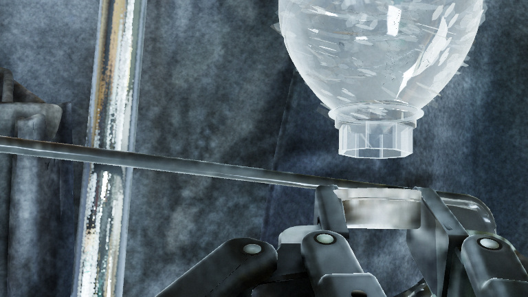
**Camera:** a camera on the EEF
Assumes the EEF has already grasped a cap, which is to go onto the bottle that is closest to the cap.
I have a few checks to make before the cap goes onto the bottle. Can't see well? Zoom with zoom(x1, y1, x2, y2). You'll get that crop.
zoom(290, 100, 430, 240)
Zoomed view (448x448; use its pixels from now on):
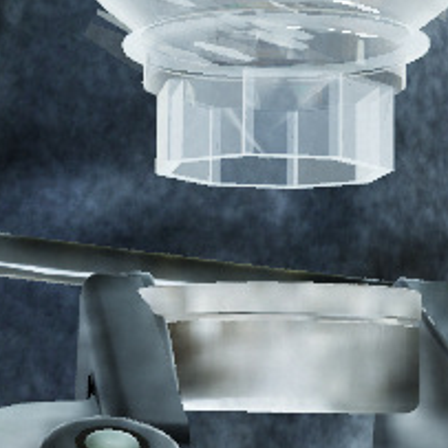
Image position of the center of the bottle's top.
(271, 172)
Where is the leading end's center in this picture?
(274, 292)
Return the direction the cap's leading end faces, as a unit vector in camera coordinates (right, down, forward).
[0.02, -0.99, 0.15]
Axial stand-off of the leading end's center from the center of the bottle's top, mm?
11.4 mm
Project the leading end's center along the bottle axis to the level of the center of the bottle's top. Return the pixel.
(275, 182)
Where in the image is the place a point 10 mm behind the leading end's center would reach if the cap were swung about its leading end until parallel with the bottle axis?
(273, 391)
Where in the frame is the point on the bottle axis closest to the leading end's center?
(270, 286)
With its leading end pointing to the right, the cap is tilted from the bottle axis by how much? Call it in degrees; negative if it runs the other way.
-1
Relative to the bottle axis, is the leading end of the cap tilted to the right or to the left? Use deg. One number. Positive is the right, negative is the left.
-1
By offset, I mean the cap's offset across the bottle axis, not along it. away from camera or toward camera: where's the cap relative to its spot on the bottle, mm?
away from camera, 6.8 mm
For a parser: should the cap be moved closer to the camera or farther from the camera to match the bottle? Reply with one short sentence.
It should be moved closer to the camera.
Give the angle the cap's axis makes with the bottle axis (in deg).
1 deg
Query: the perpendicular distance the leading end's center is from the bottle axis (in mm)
6.8 mm
